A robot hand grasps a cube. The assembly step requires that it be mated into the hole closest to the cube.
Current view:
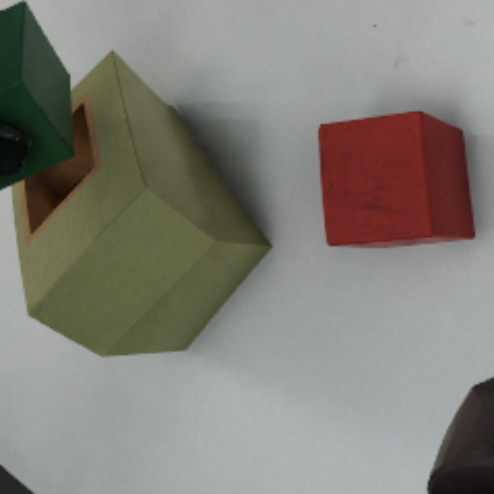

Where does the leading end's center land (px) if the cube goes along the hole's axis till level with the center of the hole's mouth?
x=60, y=159

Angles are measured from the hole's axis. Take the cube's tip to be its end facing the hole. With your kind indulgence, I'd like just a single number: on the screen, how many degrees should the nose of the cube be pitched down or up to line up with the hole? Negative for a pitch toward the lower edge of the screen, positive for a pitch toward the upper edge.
+9.3°

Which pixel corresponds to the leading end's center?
x=31, y=133

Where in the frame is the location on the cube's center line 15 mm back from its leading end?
x=15, y=111

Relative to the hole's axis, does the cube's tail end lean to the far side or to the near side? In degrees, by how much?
15.3 deg to the near side

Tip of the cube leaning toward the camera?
No

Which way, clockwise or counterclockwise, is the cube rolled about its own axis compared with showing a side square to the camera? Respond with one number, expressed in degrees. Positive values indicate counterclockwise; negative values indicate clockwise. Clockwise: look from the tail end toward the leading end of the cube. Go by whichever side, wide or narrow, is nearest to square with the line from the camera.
-29.0

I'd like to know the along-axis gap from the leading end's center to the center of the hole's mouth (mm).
20.5

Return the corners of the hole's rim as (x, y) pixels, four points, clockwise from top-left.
x=83, y=101, x=95, y=167, x=30, y=235, x=22, y=165

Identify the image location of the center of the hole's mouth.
x=56, y=166

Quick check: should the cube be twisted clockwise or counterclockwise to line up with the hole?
counterclockwise

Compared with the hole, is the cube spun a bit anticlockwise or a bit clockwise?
clockwise

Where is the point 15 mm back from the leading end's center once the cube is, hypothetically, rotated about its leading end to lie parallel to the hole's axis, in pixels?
x=9, y=113
